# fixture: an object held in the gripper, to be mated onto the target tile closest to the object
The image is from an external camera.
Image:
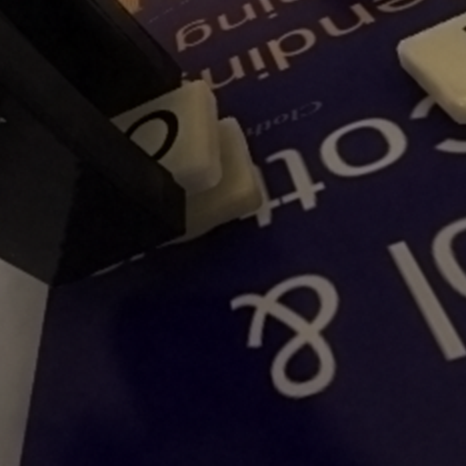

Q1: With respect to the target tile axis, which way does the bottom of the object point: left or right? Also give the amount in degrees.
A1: 6.2° right

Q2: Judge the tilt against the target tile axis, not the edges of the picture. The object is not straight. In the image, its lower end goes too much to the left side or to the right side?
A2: right

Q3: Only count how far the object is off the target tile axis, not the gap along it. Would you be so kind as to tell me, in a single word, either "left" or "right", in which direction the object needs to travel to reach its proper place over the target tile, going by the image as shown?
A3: right

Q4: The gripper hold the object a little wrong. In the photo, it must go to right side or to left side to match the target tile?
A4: Right side

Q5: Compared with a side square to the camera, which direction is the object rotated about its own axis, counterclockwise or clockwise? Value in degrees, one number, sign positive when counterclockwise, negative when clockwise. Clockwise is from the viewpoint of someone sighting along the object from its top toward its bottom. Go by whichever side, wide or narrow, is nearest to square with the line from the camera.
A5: -28.7

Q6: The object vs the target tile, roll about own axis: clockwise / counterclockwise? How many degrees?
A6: 7.3° clockwise

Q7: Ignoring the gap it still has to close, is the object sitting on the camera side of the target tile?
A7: Yes

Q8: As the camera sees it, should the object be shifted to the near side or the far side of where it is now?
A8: the far side

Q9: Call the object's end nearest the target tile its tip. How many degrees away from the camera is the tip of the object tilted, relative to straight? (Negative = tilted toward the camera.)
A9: 2.0°
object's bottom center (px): (162, 157)
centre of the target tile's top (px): (187, 168)
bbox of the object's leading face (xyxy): [102, 93, 223, 229]
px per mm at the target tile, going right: 6.4
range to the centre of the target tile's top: 8.3 cm
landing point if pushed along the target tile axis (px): (177, 181)
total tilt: 6.5°
